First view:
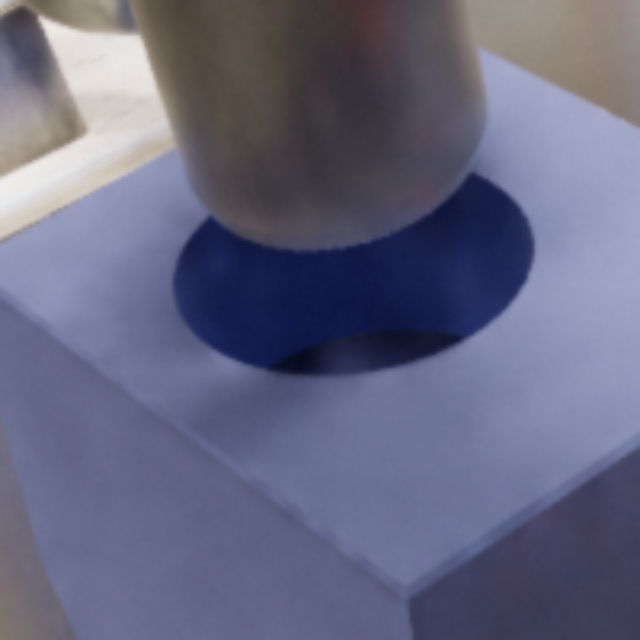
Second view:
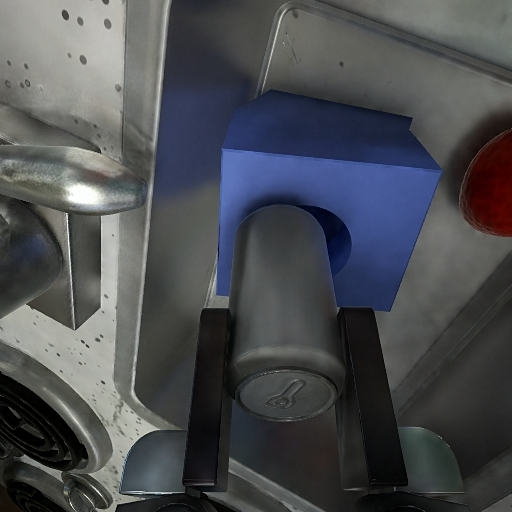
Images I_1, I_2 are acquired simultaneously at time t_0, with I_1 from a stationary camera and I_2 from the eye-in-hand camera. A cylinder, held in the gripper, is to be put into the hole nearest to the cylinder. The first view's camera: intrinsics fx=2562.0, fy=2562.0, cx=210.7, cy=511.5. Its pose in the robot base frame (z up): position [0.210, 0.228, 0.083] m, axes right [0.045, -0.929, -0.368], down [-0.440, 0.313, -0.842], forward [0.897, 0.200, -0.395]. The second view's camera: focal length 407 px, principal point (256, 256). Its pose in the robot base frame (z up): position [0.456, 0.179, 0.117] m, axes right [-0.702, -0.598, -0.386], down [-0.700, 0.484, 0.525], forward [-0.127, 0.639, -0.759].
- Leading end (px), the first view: (339, 150)
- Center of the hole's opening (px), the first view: (351, 260)
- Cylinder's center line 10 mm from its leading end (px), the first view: (317, 66)
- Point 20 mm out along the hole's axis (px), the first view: (323, 72)
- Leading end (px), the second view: (279, 238)
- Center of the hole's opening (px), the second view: (302, 248)
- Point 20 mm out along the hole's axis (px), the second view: (305, 286)
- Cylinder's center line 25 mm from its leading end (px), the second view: (281, 297)
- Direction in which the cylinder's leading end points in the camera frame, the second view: [0.02, -0.68, 0.74]
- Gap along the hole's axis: 5.0 mm
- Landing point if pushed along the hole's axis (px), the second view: (279, 230)
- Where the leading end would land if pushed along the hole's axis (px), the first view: (346, 195)
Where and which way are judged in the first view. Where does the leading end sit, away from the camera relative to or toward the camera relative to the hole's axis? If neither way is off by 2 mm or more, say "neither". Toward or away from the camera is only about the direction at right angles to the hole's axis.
Away
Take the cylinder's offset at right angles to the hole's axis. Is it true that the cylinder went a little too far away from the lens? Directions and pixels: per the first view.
Yes
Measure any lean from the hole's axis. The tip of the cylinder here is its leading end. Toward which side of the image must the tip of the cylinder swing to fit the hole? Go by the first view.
Left
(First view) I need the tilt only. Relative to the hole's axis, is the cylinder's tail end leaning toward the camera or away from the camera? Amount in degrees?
6 degrees toward
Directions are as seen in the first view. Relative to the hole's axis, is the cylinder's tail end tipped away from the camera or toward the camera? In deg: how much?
6 degrees toward
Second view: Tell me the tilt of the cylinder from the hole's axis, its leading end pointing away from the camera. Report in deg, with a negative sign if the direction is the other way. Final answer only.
-8
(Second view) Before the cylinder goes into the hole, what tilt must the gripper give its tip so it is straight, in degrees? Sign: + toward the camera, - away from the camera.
-8°
